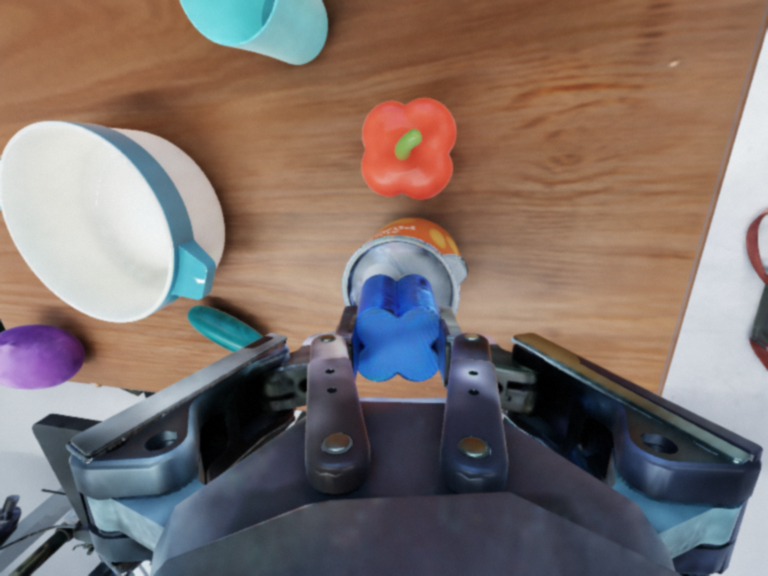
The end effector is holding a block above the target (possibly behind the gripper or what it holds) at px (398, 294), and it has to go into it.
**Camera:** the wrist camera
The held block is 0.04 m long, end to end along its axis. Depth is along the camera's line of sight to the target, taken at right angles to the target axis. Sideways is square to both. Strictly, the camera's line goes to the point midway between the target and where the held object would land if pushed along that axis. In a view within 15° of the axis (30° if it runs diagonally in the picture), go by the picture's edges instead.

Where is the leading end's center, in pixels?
(396, 306)
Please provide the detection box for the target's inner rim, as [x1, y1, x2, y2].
[347, 242, 452, 340]
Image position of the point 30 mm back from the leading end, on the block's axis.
(397, 334)
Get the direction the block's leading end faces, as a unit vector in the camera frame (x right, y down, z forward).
[0.02, -0.38, 0.92]
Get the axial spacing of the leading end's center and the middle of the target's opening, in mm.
5.5 mm
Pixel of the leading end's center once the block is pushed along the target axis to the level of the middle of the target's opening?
(398, 302)
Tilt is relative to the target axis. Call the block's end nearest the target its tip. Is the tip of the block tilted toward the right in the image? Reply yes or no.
no
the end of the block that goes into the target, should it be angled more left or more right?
right
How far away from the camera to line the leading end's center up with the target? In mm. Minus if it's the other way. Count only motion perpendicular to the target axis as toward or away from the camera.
-4.3
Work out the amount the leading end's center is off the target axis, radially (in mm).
4.6 mm
